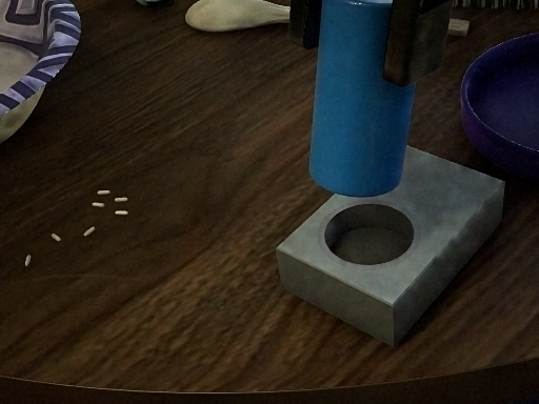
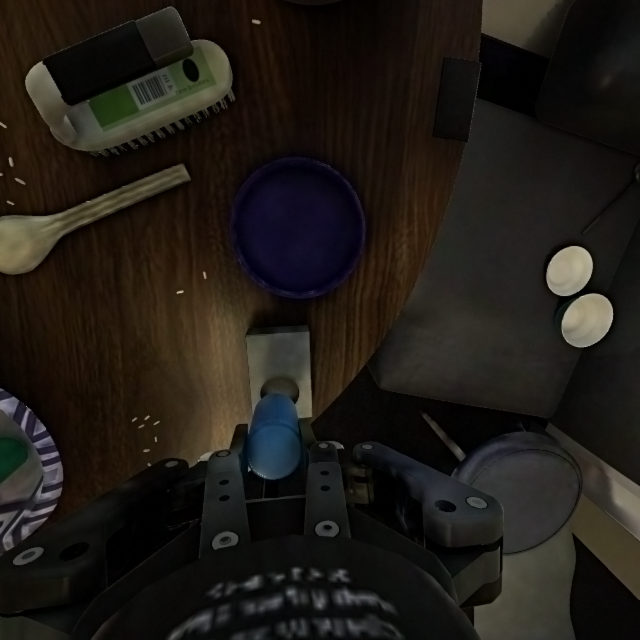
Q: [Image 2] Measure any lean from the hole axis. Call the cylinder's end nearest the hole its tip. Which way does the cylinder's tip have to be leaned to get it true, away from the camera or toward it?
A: Toward

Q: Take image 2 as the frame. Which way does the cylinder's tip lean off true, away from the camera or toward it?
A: Away

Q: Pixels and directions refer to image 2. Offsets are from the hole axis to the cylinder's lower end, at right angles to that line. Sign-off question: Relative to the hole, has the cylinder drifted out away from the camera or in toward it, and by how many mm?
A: Out away from the camera, 2.3 mm

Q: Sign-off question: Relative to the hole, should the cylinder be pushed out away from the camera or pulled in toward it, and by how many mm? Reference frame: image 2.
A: In toward the camera, 2.3 mm

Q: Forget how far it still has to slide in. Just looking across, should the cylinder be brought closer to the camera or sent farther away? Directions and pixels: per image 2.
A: closer

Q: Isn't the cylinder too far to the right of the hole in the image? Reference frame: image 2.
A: No

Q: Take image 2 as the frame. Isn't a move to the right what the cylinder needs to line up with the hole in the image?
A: Yes
